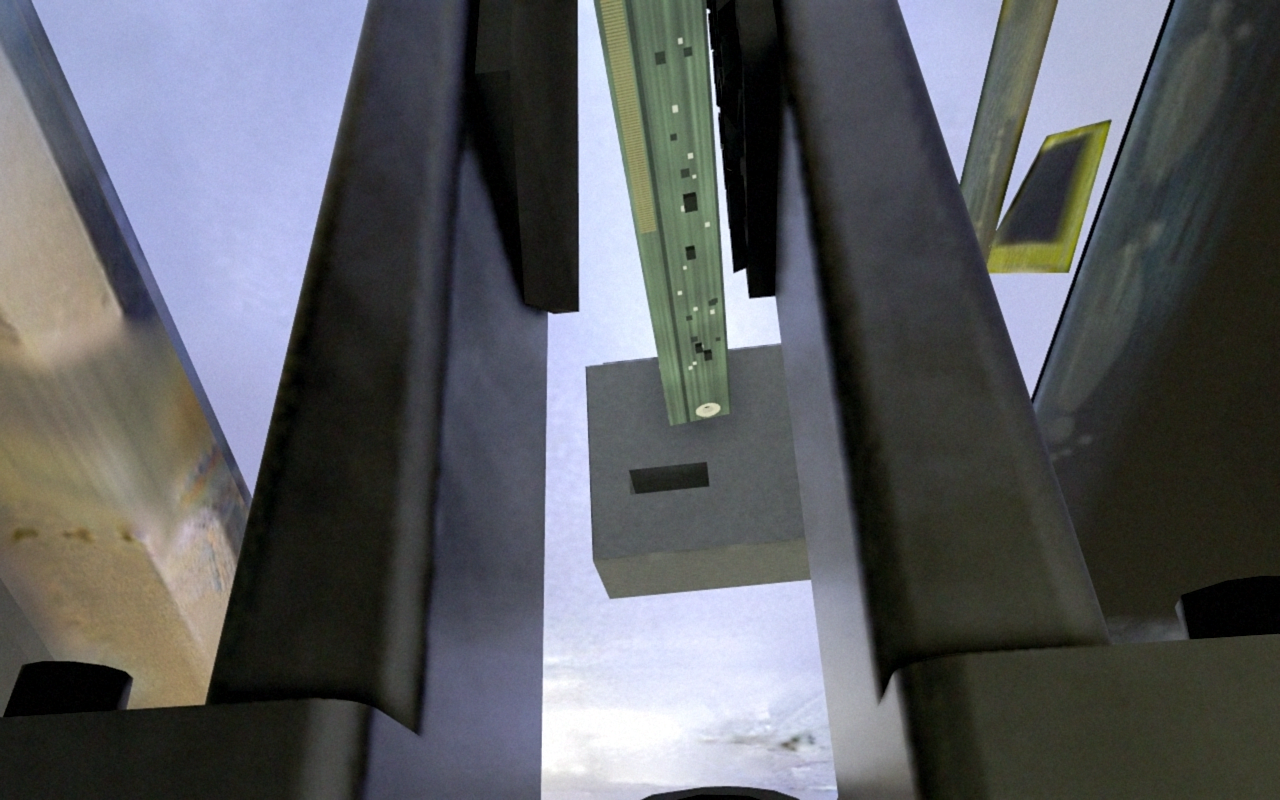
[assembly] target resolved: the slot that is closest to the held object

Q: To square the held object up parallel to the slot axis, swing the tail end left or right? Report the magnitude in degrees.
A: 0°

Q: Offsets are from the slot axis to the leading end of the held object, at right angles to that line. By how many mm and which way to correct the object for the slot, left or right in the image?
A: 8.4 mm left

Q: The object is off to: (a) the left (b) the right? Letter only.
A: b

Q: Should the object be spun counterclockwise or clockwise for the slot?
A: Clockwise

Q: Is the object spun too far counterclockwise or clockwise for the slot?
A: Counterclockwise

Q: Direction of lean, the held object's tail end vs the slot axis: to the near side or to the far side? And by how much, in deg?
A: 0°
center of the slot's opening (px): (668, 478)
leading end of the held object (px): (700, 417)
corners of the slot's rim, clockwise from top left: (628, 469), (707, 461), (709, 486), (630, 494)
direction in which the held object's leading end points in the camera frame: [0.11, 0.49, 0.86]
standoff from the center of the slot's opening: 23.6 mm
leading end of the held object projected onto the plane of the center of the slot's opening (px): (707, 470)
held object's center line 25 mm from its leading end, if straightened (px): (691, 347)
